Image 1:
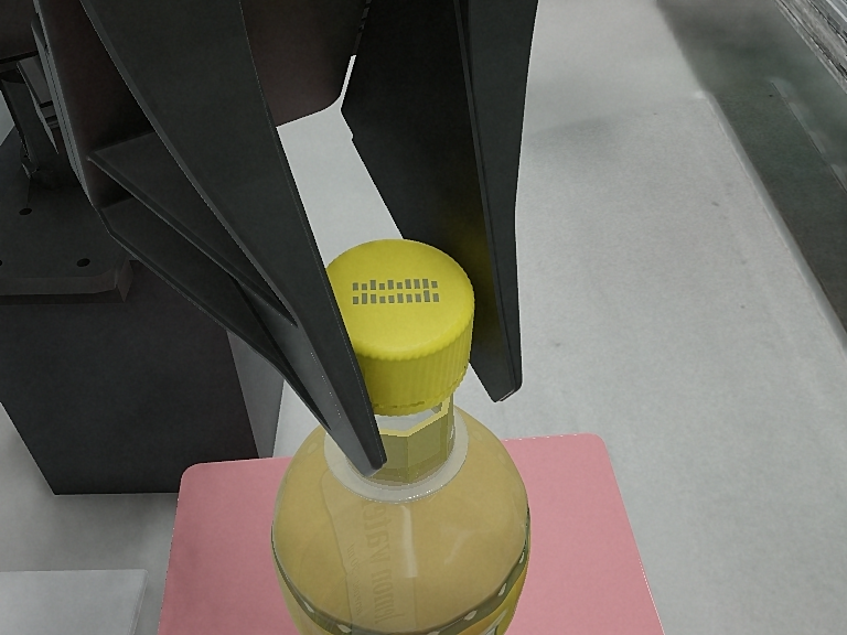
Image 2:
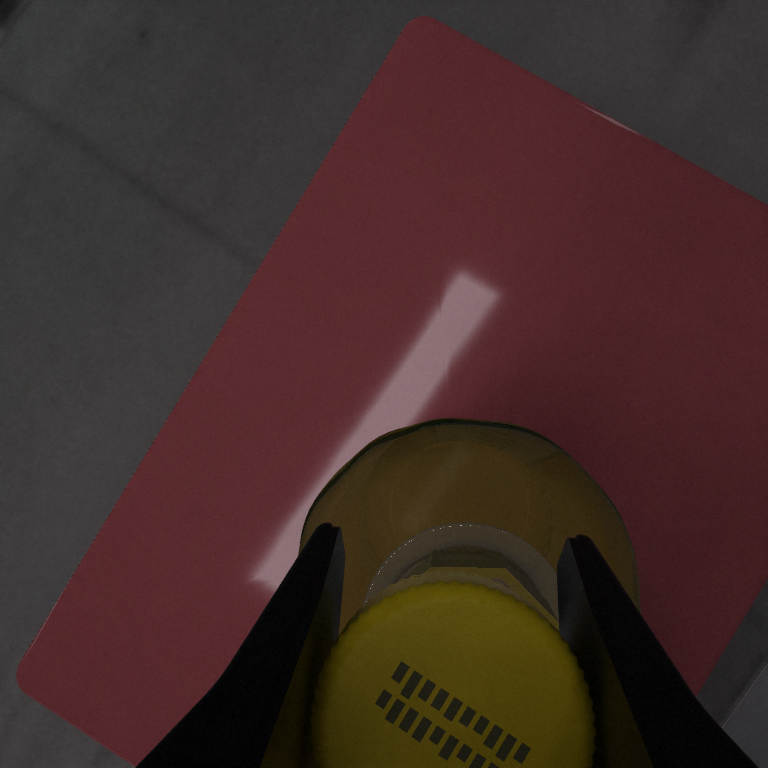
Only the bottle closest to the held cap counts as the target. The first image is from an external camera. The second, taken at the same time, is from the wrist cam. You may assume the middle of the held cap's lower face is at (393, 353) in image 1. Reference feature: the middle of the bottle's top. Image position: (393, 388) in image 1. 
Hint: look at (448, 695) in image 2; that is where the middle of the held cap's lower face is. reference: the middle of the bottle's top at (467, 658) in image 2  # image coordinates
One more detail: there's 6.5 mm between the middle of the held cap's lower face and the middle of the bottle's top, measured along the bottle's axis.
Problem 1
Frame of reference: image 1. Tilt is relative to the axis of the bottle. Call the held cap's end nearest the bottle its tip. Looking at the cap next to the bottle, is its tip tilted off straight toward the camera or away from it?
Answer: Its tip is tilted off away from the camera.

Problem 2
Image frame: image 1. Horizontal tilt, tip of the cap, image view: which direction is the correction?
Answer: Right

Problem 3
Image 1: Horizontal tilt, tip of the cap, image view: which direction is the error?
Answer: Left

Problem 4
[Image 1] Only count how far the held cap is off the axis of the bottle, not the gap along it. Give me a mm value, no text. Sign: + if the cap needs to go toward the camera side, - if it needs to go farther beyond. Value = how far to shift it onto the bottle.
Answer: 4

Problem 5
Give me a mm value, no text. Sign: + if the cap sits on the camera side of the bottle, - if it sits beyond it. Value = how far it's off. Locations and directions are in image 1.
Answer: -4

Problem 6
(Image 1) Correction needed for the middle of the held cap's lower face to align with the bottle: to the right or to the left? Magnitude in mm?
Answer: 0 mm

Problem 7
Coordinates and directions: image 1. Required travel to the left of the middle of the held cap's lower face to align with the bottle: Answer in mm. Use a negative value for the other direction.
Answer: 0

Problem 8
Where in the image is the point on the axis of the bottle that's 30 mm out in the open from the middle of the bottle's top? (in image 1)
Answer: (387, 283)

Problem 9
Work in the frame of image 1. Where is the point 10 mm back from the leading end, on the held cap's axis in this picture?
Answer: (394, 323)

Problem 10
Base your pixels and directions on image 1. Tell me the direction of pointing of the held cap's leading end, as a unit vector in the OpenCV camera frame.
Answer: [-0.03, 0.64, 0.76]

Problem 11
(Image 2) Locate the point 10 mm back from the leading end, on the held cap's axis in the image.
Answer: (450, 711)

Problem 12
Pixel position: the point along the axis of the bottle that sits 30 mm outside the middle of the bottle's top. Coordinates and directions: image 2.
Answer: (472, 733)

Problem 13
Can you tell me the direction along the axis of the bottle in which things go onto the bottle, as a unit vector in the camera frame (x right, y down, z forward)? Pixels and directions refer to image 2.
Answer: [0.08, 0.05, 1.00]

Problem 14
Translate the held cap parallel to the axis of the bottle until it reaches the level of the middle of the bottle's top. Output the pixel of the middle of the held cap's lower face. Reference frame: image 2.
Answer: (448, 681)

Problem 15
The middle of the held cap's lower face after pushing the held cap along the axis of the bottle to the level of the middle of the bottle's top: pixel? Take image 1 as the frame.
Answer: (394, 374)

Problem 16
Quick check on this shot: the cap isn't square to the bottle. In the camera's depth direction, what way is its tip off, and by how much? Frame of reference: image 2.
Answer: Away from the camera, 6°

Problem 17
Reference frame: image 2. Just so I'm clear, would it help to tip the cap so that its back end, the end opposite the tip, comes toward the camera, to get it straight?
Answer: No
